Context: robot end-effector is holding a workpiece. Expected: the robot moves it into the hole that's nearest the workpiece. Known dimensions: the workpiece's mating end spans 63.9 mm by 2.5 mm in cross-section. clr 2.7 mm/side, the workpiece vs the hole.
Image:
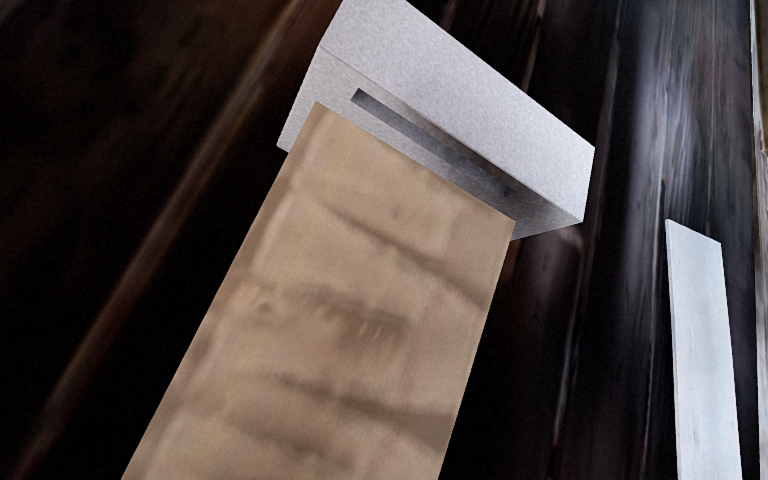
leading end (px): [423, 168]
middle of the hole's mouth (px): [438, 148]
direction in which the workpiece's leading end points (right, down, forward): [0.36, -0.89, 0.26]
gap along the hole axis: 2.62 cm
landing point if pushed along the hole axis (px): [449, 95]
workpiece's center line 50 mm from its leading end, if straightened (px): [357, 353]
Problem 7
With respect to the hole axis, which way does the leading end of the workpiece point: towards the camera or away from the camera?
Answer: towards
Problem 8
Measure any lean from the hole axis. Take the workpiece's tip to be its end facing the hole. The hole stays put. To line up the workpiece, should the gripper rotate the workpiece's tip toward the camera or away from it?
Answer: Rotate the tip 5.0° away from the camera.
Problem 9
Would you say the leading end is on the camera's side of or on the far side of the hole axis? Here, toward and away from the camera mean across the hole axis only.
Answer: camera's side
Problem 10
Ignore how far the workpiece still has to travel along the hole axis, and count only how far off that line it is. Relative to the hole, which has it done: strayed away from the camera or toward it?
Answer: toward
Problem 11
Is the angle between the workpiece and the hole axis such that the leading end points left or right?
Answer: right
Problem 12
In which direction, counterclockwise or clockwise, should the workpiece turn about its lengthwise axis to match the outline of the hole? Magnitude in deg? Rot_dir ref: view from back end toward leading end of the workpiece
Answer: clockwise, 0.8°
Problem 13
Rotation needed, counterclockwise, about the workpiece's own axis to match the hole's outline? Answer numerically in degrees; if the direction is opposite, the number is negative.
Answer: -0.8
